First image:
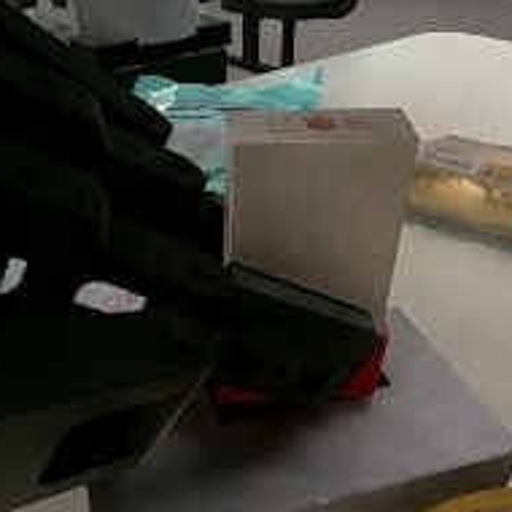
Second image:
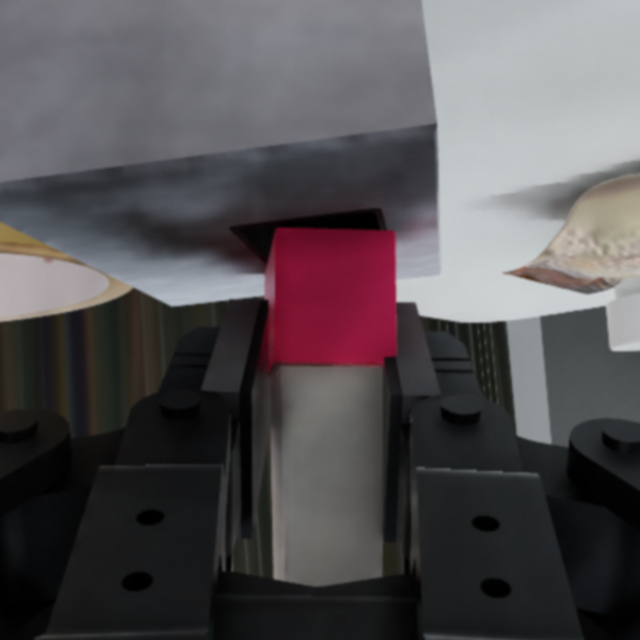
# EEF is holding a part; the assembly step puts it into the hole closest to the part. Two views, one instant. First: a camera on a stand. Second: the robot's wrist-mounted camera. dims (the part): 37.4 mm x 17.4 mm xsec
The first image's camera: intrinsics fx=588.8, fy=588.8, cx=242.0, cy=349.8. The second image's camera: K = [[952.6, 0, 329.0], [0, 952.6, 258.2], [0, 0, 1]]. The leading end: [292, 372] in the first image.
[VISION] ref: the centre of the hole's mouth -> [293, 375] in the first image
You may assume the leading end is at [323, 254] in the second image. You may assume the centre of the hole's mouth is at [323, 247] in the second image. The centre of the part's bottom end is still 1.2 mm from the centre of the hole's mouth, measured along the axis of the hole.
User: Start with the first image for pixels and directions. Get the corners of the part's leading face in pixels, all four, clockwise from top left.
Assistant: [215, 350], [359, 344], [374, 395], [218, 402]

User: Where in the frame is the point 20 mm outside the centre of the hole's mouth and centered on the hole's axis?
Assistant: [297, 309]

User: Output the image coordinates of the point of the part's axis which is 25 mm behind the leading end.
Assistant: [301, 294]

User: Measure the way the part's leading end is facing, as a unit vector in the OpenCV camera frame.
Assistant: [-0.02, 0.70, 0.71]

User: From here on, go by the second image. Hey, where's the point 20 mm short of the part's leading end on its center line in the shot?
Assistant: [322, 378]

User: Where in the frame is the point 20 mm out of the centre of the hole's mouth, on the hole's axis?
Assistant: [335, 370]

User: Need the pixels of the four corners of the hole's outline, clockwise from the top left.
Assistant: [237, 228], [374, 211], [390, 262], [283, 275]

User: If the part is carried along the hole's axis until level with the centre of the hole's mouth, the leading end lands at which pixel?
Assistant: [322, 247]

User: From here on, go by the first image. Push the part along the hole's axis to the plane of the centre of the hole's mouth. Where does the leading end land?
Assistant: [292, 375]

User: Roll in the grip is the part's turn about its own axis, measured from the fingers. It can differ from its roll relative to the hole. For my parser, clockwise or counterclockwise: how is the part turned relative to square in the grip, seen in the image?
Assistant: clockwise

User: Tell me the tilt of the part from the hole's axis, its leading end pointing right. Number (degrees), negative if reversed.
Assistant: -2

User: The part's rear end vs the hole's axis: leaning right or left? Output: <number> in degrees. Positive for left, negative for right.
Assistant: -2

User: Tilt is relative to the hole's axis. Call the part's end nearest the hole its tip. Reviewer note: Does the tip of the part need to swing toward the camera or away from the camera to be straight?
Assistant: The tip needs to swing 6° toward the camera.

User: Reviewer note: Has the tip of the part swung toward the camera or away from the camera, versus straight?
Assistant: The tip has swung 6° away from the camera.

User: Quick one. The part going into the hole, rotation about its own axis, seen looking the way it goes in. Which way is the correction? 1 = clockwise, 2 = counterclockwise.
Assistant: 2

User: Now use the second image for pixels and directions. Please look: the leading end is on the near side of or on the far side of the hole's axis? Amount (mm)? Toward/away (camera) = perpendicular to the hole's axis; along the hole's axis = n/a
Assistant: 0.2 mm to the near side
